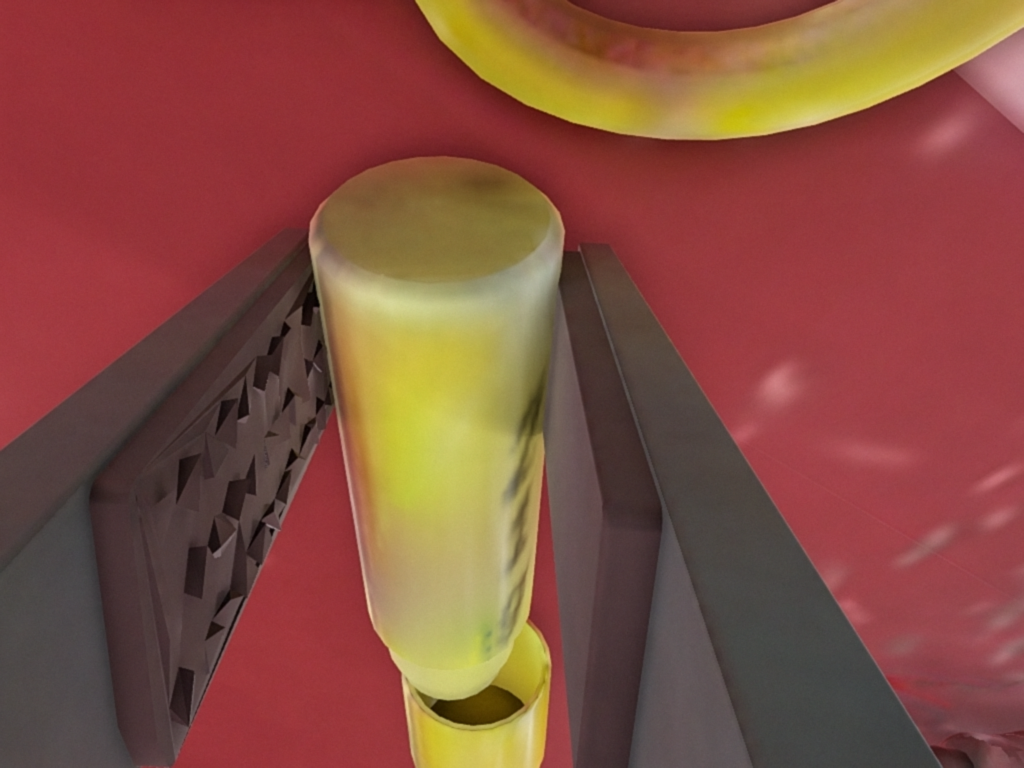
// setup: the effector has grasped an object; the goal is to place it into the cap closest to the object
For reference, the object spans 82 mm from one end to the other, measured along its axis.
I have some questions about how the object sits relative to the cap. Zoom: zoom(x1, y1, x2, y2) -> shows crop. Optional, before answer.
zoom(200, 148, 820, 768)
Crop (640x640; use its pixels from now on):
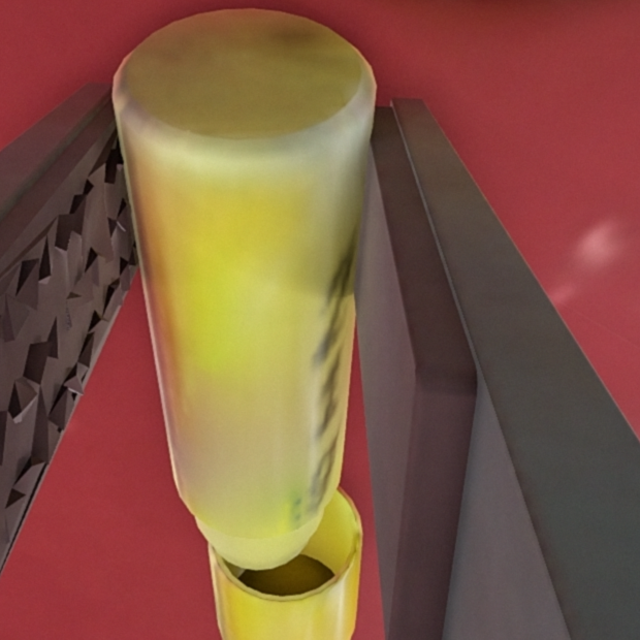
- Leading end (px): [260, 517]
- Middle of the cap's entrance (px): [285, 532]
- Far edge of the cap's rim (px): [282, 474]
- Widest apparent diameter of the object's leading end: 110 px
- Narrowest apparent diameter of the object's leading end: 100 px
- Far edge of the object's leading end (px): [258, 468]
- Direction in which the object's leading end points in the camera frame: [-0.03, 0.72, 0.70]
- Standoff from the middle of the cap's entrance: 1.2 mm
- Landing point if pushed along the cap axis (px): [260, 521]

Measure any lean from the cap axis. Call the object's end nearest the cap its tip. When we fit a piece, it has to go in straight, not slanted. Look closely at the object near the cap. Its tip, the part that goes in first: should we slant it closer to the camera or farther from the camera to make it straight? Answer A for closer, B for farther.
A

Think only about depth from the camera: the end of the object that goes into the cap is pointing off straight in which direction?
Away from the camera

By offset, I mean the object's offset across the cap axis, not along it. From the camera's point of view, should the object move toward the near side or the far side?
Toward the near side.

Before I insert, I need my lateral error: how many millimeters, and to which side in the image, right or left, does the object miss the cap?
3.9 mm, left

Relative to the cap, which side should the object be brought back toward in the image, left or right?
Right

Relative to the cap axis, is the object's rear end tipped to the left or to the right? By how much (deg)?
0.7° right
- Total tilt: 4.6°
